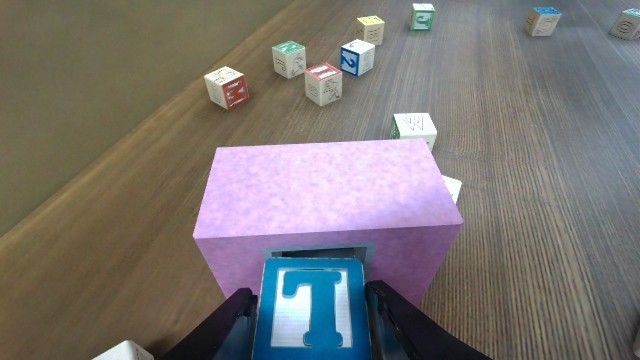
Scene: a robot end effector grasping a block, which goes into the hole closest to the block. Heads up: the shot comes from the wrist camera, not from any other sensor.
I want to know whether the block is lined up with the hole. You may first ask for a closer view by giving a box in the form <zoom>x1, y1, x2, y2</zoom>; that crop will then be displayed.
<zoom>230, 130, 460, 360</zoom>
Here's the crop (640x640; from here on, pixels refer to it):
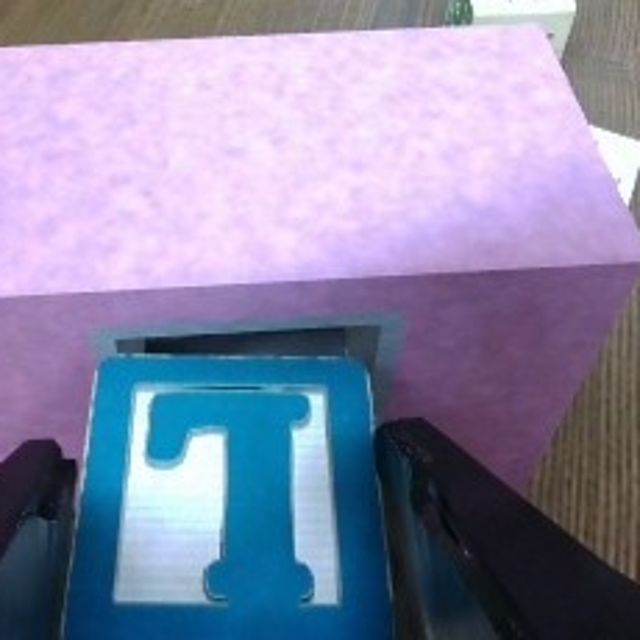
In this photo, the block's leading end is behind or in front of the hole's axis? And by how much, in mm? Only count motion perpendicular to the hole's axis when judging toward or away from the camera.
In front, 2.2 mm
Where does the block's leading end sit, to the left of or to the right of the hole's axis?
Left
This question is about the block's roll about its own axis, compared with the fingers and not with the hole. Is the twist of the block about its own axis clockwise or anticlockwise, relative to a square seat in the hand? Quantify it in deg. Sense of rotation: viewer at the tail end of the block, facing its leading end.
Clockwise, 2 degrees
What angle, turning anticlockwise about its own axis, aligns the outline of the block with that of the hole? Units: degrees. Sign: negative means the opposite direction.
2
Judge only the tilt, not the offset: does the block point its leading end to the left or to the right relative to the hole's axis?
Right
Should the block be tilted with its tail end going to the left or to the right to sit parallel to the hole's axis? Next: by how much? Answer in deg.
Right, 3 degrees
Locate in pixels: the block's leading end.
[230, 414]
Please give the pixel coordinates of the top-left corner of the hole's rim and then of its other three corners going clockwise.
[113, 339], [381, 324], [360, 441], [141, 454]
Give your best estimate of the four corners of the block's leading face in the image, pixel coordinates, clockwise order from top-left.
[99, 351], [365, 354], [337, 466], [120, 464]
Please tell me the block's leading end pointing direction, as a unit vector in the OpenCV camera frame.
[0.00, -0.72, 0.69]
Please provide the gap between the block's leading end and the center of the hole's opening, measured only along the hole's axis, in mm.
3.6 mm
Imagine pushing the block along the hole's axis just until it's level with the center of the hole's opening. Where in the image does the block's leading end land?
[229, 388]
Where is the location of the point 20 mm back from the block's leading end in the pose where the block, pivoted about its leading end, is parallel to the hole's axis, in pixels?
[238, 587]
